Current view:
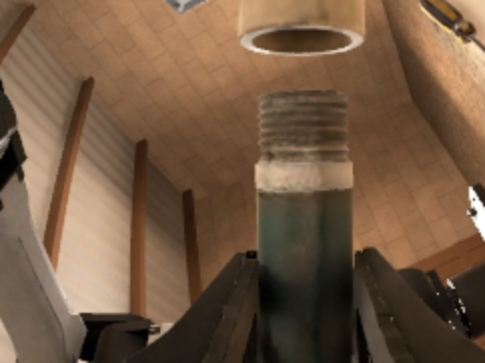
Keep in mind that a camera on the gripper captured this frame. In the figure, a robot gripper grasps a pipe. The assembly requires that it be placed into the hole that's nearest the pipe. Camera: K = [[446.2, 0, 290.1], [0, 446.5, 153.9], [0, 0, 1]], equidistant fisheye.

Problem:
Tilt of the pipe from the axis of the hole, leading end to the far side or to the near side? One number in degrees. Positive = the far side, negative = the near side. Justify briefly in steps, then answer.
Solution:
Leading end at (302,96)
50 mm back along its center line: (306,318)
If it were straight, that would be at (304,317)
The difference has a component of 1.3 px to the near side
At about 1.55 px/mm, that's 1.3 / 1.55 = 0.8 mm
Its rear end leans asin(0.8 / 50) = 1° that way, so its leading end points to the far side
Answer: 1

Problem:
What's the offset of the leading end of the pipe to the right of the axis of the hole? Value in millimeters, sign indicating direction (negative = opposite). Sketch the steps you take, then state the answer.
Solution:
Leading end at (302,96), hole at (301,42)
Gap along the axis ≈ 11.4 mm
Pushed straight in, it lands at (302,46)
Its miss has a component of 0.3 px right
Scale that way ≈ 4.57 px/mm
Offset = 0.3 / 4.57 = 0.1 mm
Answer: 0.1

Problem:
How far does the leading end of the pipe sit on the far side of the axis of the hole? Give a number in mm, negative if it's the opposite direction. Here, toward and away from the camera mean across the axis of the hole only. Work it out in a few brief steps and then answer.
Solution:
Leading end at (302,96), hole at (301,42)
Gap along the axis ≈ 11.4 mm
Pushed straight in, it lands at (302,46)
Its miss has a component of 3.9 px to the far side
Scale that way ≈ 1.08 px/mm
Offset = 3.9 / 1.08 = 3.6 mm
Answer: 3.6

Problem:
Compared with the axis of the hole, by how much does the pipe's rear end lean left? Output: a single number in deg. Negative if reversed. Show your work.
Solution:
Leading end at (302,96)
50 mm back along its center line: (306,318)
If it were straight, that would be at (304,317)
The difference has a component of 1.4 px right
At about 4.38 px/mm, that's 1.4 / 4.38 = 0.3 mm
Its rear end leans asin(0.3 / 50) = 0° that way
Answer: 0

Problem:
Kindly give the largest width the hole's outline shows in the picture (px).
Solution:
98

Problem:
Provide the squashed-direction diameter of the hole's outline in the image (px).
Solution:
24

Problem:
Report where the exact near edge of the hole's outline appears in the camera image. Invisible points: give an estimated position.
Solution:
(301,28)

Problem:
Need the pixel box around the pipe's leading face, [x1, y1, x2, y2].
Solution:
[257, 89, 348, 102]

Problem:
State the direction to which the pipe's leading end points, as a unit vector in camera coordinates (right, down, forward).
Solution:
[-0.02, -1.00, 0.01]

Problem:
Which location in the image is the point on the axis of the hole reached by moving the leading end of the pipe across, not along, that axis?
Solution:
(302,94)

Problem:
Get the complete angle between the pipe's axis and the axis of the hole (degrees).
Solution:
1
